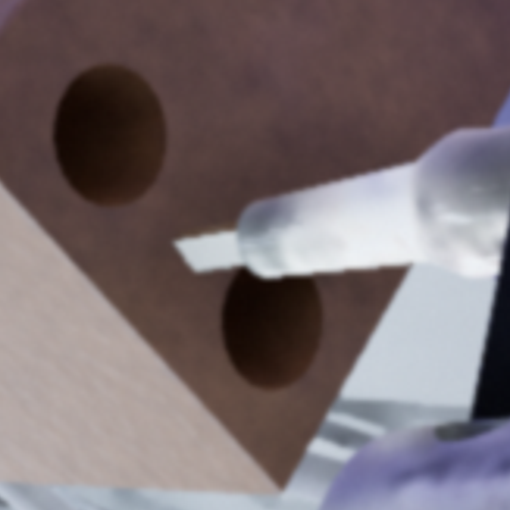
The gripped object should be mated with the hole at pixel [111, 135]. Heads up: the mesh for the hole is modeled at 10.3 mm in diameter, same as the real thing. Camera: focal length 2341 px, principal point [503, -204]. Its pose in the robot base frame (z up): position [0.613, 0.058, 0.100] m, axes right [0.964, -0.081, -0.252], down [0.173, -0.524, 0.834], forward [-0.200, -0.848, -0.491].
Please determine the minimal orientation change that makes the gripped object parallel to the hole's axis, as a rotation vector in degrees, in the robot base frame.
[2, -3, -3]

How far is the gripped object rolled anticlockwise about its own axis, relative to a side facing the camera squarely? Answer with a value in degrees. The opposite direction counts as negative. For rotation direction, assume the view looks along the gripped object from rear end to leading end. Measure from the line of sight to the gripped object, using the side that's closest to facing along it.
34

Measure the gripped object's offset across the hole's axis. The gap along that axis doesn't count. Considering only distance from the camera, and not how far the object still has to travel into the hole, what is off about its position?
It is too far from the camera

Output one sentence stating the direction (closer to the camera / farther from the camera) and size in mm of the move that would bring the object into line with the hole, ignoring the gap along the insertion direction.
Move it 2.5 mm closer to the camera.

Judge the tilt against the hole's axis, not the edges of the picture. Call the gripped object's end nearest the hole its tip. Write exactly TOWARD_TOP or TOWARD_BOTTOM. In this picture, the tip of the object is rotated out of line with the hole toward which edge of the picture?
TOWARD_BOTTOM

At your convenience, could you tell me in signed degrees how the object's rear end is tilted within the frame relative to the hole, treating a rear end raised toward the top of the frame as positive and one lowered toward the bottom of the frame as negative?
+4°

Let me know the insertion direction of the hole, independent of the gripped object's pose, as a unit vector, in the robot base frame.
[-0.82, -0.58, 0.00]

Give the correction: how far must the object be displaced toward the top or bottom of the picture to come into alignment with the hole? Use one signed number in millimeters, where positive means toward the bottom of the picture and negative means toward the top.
-8.7 mm

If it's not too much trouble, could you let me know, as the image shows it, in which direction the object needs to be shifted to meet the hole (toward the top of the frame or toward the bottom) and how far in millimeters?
Toward the top of the frame, 8.7 mm

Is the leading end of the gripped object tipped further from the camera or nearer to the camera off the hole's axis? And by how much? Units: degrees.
1° further

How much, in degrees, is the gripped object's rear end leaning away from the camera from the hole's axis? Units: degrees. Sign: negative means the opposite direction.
-1
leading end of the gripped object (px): [187, 252]
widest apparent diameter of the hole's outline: 144 px
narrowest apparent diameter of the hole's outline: 113 px
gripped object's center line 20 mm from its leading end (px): [380, 219]
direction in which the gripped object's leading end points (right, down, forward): [-0.72, 0.23, 0.65]
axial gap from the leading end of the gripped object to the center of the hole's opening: 4.8 mm
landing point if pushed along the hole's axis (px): [144, 254]
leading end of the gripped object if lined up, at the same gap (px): [154, 130]
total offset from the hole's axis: 9.0 mm
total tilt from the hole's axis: 4°
